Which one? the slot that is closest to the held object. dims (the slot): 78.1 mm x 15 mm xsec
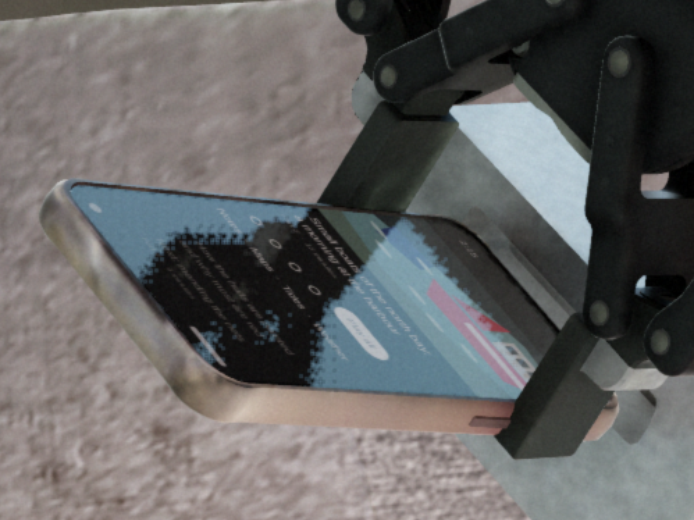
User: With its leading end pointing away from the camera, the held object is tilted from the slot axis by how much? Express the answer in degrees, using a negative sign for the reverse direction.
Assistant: +7
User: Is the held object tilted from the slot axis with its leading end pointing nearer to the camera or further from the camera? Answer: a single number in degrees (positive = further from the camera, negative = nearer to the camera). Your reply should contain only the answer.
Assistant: +7
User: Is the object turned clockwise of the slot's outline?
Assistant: Yes.
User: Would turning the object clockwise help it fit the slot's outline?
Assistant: No.
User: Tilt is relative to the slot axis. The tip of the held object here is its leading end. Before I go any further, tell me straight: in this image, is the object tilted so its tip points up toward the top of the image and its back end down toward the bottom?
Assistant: No
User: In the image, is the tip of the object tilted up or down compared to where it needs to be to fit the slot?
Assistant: down
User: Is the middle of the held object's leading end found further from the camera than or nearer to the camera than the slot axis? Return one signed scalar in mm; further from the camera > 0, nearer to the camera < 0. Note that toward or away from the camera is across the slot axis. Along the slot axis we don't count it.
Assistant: 0
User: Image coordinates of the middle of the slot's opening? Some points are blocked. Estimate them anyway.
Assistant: (552, 324)
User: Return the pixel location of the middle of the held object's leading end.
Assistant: (540, 328)
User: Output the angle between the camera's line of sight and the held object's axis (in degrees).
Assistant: 39
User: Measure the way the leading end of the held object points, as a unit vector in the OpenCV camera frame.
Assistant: [0.62, 0.06, 0.78]
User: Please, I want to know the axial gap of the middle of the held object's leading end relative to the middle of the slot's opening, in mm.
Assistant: 4
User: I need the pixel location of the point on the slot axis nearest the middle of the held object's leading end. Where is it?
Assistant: (540, 325)
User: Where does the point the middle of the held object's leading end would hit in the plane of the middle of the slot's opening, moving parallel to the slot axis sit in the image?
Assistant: (552, 327)
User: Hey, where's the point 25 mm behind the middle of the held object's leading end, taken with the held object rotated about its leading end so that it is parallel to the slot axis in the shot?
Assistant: (464, 335)
